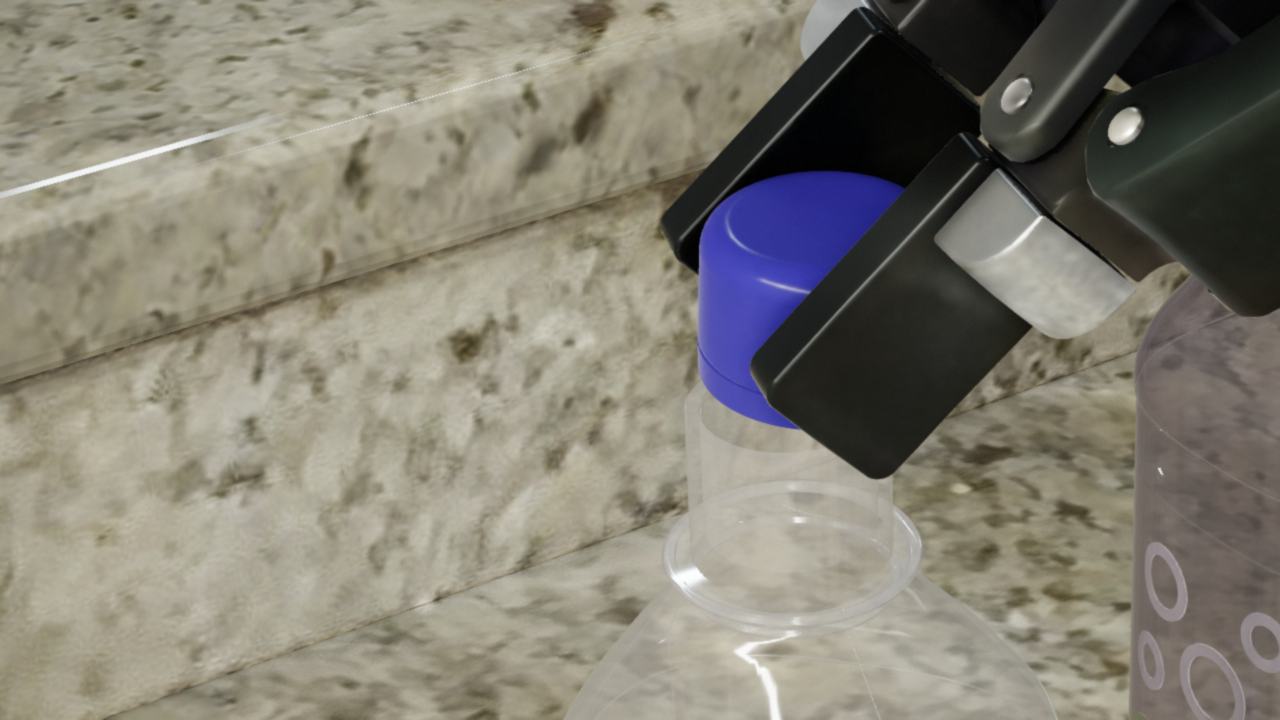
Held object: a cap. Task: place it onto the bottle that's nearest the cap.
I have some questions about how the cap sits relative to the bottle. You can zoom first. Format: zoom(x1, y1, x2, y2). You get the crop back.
zoom(560, 100, 1040, 580)
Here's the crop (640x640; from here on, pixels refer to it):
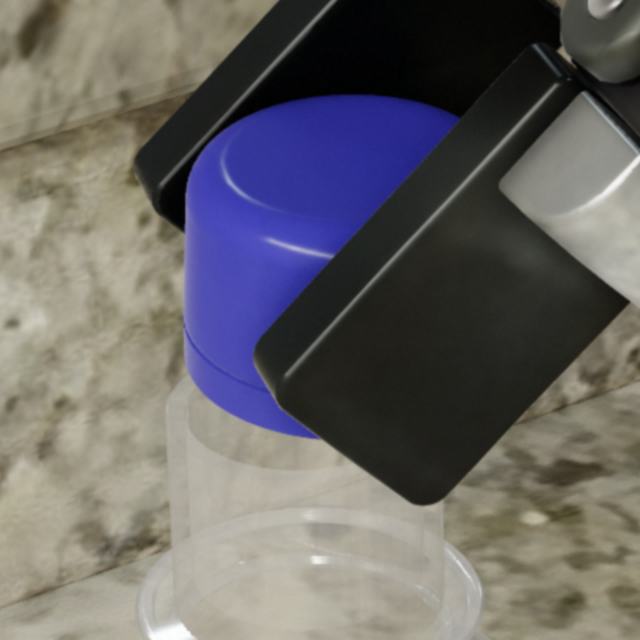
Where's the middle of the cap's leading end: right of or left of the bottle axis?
right
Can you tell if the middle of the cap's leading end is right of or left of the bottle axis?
right
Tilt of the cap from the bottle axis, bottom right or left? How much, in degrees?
left, 1 deg
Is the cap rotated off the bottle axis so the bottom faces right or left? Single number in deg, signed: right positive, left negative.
-1
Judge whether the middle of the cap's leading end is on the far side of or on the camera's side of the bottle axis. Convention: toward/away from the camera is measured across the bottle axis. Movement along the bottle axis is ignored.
camera's side
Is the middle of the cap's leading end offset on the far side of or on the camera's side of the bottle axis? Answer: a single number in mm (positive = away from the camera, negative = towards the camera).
-4.9
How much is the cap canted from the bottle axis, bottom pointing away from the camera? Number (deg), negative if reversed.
2
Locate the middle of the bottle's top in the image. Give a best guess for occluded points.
(303, 408)
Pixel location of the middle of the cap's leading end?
(351, 353)
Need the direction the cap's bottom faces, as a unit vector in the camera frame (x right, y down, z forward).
[0.03, 0.85, 0.52]
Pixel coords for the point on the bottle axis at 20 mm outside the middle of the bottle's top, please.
(296, 215)
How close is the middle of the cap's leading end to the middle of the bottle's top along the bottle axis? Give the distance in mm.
8.5 mm
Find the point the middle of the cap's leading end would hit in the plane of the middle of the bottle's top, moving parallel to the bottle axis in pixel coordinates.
(353, 434)
